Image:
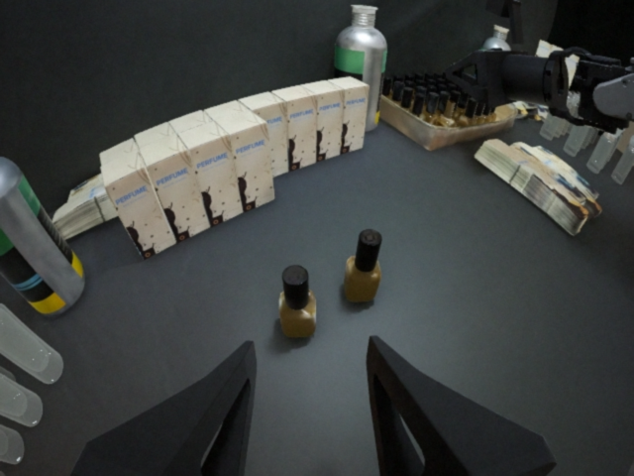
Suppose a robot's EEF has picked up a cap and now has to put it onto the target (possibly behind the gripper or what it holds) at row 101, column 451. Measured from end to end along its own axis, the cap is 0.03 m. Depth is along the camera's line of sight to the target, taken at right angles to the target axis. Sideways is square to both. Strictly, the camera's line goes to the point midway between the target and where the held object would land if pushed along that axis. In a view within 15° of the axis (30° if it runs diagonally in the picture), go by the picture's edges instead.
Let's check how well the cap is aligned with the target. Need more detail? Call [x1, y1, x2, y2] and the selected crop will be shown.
[400, 30, 500, 130]
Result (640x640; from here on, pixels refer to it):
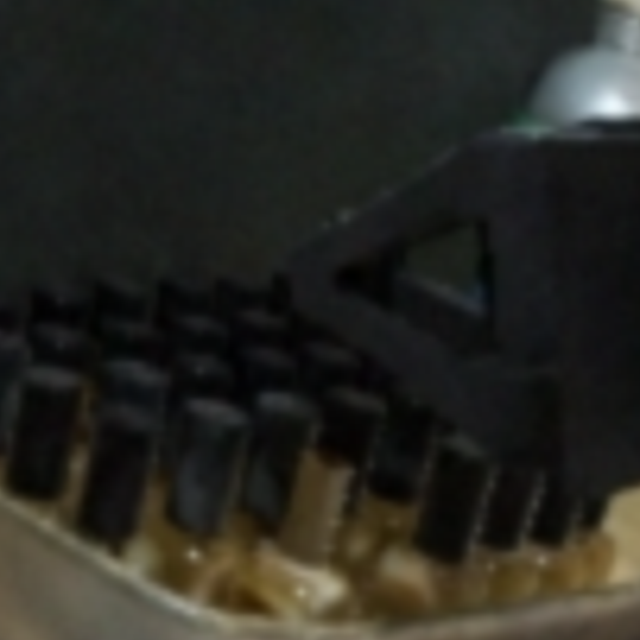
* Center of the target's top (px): (326, 460)
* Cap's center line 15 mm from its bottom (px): (360, 280)
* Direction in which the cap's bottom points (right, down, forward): [0.10, 0.70, 0.71]
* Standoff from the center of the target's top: 29 mm
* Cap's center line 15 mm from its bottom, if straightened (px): (368, 282)
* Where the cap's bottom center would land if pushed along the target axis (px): (326, 460)
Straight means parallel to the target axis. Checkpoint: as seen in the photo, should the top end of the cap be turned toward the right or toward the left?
right
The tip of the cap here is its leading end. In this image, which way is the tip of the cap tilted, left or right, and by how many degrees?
Right, 7 degrees
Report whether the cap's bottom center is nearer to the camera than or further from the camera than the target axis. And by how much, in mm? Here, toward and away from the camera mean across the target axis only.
Hard to tell from this view: somewhere between 3 mm nearer and 18 mm further. A closer look or another angle would help.
